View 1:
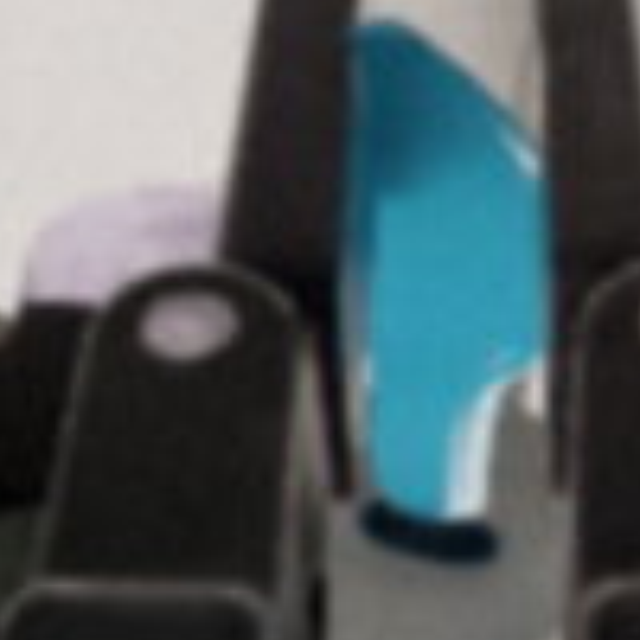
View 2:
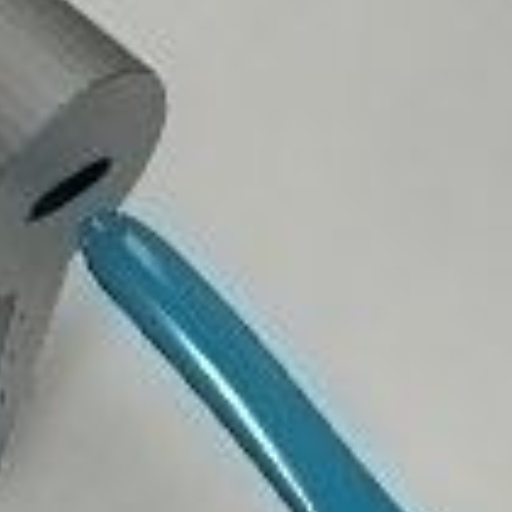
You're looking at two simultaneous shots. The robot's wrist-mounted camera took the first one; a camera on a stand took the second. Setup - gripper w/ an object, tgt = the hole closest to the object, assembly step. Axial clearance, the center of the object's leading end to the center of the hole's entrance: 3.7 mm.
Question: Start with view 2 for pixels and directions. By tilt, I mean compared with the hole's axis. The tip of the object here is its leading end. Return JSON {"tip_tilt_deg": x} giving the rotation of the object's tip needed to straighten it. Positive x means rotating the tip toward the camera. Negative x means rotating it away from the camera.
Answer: {"tip_tilt_deg": -5}
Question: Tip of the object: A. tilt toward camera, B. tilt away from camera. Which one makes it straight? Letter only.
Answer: B
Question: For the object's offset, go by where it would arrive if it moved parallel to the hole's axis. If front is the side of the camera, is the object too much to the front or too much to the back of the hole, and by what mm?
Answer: Too much to the back, 2 mm.
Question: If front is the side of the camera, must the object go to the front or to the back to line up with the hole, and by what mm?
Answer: To the front, 2 mm.
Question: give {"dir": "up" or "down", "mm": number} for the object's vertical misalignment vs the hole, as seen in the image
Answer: {"dir": "down", "mm": 1}
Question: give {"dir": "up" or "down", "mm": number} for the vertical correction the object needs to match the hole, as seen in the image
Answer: {"dir": "up", "mm": 1}
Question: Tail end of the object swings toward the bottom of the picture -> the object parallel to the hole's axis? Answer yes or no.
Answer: no
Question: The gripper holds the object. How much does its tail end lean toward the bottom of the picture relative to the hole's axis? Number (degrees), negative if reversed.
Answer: 3
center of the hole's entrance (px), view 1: (428, 532)
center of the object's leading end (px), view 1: (430, 510)
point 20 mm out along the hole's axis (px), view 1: (426, 497)
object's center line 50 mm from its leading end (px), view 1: (437, 346)
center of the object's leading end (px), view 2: (90, 216)
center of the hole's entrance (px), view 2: (70, 188)
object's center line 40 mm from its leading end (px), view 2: (307, 461)
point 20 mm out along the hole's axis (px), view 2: (183, 296)
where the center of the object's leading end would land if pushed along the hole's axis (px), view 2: (69, 197)
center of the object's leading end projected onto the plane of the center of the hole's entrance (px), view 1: (431, 516)
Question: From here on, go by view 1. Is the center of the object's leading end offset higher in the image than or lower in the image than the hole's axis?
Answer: higher
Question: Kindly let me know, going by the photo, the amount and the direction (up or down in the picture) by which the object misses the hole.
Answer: Up, 2 mm
